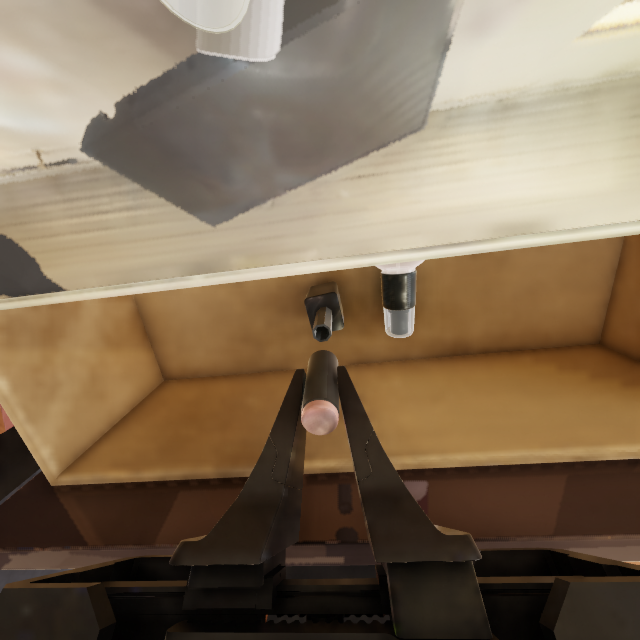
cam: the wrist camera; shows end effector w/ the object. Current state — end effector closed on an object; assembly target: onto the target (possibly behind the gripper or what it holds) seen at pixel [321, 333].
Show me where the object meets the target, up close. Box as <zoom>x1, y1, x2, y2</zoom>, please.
<zoom>270, 320, 390, 440</zoom>
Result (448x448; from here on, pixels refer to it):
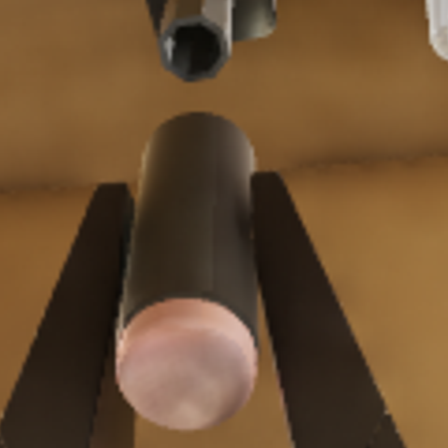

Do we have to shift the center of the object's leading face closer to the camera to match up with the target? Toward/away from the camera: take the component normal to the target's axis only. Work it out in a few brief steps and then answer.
Leading end at [198, 162], target at [193, 49]
Gap along the axis ≈ 25.1 mm
Pushed straight on, it lands at [205, 93]
Its miss has a component of 42.2 px farther from the camera
Scale that way ≈ 5.21 px/mm
Offset = 42.2 / 5.21 = 8.1 mm
=> yes

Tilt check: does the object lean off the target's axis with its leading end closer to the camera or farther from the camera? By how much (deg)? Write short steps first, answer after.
If it were straight, the object would be seen about 29° from end-on
It's seen about 30° from end-on
Its rear end leans 30 - 29 = 1° farther from the camera, so its leading end points closer to the camera
=> closer, 1°

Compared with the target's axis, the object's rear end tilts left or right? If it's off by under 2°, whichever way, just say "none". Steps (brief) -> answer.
Leading end at [198, 162]
30 mm back along its center line: [191, 282]
If it were straight, that would be at [188, 279]
The difference has a component of 3.4 px right
At about 8.02 px/mm, that's 3.4 / 8.02 = 0.4 mm
Its rear end leans asin(0.4 / 30) = 1° that way, so its leading end points left
=> none

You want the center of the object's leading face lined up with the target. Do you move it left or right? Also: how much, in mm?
left, 2.8 mm

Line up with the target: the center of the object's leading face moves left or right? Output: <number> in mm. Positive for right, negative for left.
-2.8
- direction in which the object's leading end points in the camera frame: [0.04, -0.35, 0.94]
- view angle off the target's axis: 22°
